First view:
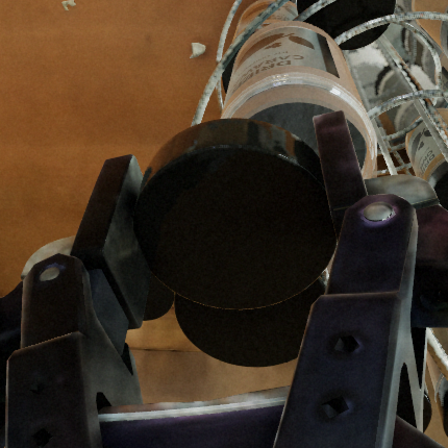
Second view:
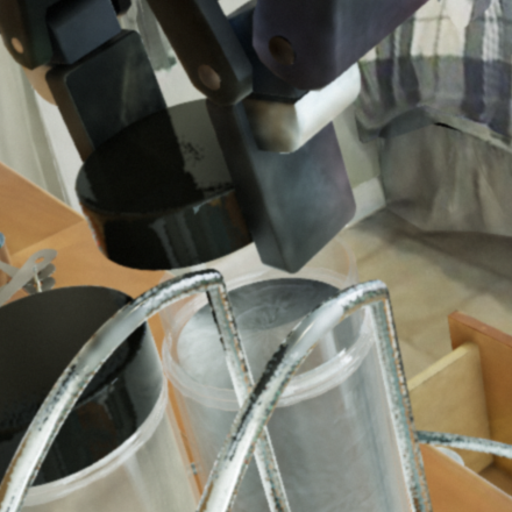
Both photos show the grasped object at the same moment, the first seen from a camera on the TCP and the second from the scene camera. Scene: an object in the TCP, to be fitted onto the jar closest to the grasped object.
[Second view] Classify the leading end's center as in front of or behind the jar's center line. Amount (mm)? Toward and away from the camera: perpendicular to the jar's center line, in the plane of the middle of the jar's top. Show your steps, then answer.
The second view: leading end at (198, 202), jar at (254, 275)
The first view: leading end at (236, 203), jar at (296, 174)
Let g be the gap along the axis, d the offset away from the second view's camera, and s the offset to the right in the second view
s ≈ -7.2 mm
In the second view it looks 16.9 mm out along the axis: 0.86 g + 0.51 d + 0.01 s = 16.9
In the first view it looks -14.0 mm across the axis (right is positive): -0.88 d + 0.47 s = -14.0
Solving: g = 12.6 mm, d = 12.1 mm
So: Behind, 12.1 mm
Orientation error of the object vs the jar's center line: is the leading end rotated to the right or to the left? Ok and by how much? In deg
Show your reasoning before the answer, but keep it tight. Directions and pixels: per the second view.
Leading end at (198, 202)
10 mm back along its center line: (183, 160)
If it were straight, that would be at (186, 158)
The difference has a component of 3.6 px to the left
At about 5.05 px/mm, that's 3.6 / 5.05 = 0.7 mm
Its rear end leans asin(0.7 / 10) = 4° that way, so its leading end points to the right
So: Right, 4 deg
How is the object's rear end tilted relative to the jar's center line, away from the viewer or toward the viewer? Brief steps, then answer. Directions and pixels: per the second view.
If it were straight, the object would be seen about 64° from end-on
It's seen about 60° from end-on
Its rear end leans 64 - 60 = 4° toward the viewer, so its leading end points away from the viewer
So: Toward
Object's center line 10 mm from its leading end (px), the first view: (235, 229)
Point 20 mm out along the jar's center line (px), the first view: (298, 214)
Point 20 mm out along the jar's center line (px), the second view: (231, 185)
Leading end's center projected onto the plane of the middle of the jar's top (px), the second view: (212, 254)
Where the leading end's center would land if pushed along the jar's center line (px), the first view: (240, 179)
